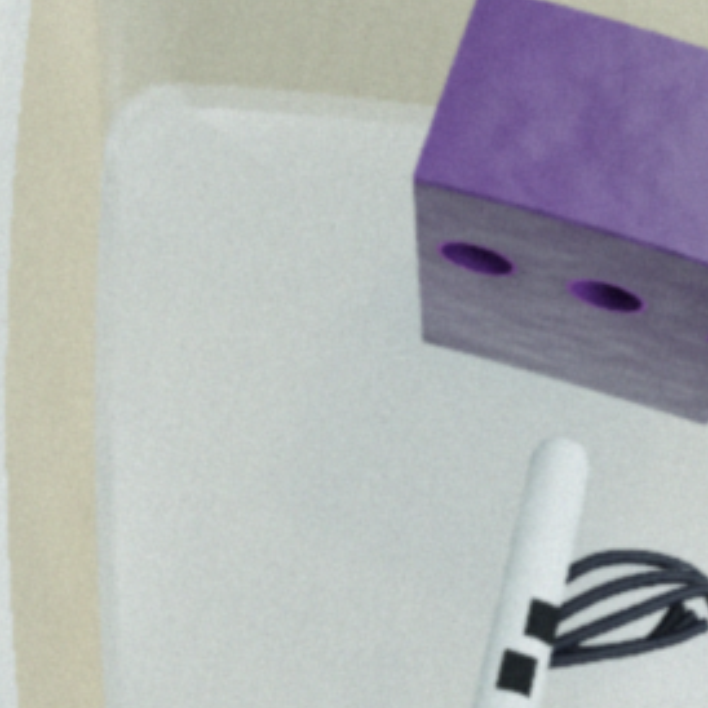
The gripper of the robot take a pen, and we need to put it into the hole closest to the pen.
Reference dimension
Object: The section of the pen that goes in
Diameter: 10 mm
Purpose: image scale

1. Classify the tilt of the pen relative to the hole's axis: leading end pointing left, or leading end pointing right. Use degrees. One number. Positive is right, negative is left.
-3

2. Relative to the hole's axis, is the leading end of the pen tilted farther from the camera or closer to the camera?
farther

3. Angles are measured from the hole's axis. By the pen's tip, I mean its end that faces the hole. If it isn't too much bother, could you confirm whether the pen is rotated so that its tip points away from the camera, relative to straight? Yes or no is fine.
Yes

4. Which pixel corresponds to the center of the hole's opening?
(606, 296)

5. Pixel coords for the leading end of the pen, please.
(562, 450)

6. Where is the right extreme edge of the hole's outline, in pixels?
(642, 306)

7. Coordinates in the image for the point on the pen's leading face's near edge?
(565, 437)

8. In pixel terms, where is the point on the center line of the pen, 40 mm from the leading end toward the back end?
(512, 676)

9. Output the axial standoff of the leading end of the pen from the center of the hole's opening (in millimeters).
29.1 mm

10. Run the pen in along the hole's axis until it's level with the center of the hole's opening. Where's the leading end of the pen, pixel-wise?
(606, 292)

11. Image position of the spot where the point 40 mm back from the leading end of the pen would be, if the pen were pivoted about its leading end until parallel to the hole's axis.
(496, 682)
